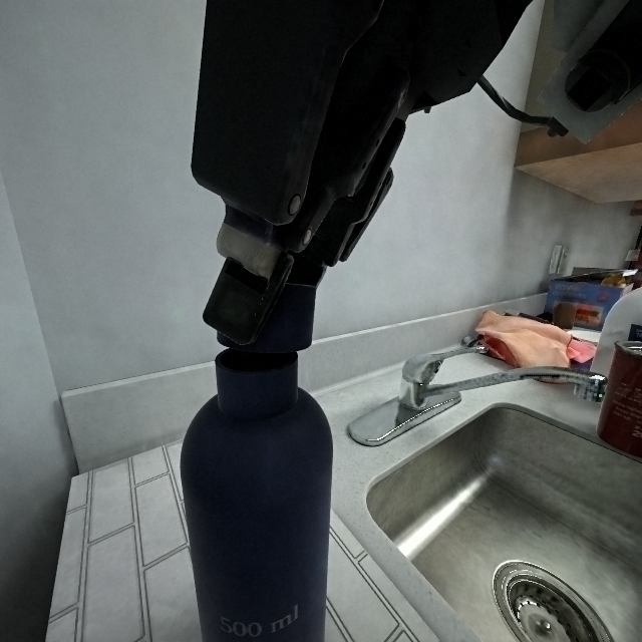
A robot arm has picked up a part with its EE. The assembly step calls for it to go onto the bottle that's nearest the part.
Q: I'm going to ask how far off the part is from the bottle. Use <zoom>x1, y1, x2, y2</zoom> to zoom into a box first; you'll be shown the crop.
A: <zoom>160, 240, 340, 420</zoom>
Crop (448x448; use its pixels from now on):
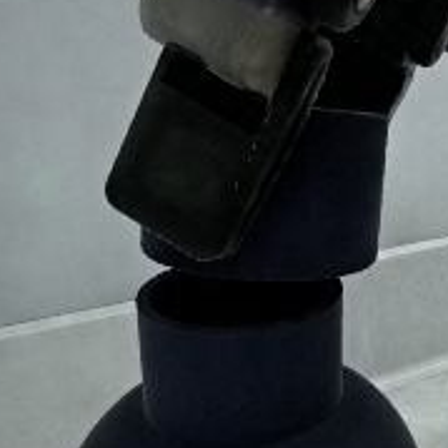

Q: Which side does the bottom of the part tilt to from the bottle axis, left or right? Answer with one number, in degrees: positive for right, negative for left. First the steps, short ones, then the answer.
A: Bottom at (262, 252)
10 mm back along its center line: (265, 199)
If it were straight, that would be at (261, 201)
The difference has a component of 5.0 px right
At about 5.59 px/mm, that's 5.0 / 5.59 = 0.9 mm
Its tail end leans asin(0.9 / 10) = 5° that way, so its bottom points left
Final answer: -5

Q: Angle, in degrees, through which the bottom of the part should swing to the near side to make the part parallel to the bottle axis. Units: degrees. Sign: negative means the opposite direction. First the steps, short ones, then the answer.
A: If it were straight, the part would be seen about 71° from end-on
It's seen about 77° from end-on
Its tail end leans 77 - 71 = 6° to the far side, so its bottom points to the near side
Final answer: -6
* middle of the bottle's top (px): (242, 288)
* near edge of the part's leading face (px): (267, 283)
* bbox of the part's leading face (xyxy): [140, 230, 376, 283]
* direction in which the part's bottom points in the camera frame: [-0.09, 0.99, 0.13]
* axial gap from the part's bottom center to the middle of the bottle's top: 5.7 mm
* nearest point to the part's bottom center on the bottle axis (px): (241, 258)
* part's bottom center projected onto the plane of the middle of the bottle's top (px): (263, 281)
